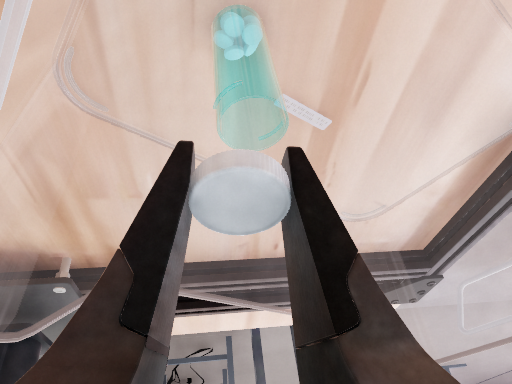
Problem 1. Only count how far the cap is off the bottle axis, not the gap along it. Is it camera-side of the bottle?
Yes.

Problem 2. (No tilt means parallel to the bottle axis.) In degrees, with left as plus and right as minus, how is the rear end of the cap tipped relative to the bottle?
+3°

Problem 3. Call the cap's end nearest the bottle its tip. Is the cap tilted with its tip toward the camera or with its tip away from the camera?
It's tilted 5° with its tip away from the camera.

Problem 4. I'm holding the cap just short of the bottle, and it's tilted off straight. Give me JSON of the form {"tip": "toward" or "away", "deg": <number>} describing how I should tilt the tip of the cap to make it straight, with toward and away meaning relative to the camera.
{"tip": "toward", "deg": 5}

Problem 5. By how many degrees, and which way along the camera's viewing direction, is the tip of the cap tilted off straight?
5° away from the camera

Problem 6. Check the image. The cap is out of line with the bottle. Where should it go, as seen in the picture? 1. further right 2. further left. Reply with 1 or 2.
1

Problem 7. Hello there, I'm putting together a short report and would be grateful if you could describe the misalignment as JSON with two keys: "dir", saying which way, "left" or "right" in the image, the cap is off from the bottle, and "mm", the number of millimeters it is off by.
{"dir": "left", "mm": 6.2}

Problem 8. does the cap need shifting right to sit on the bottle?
yes
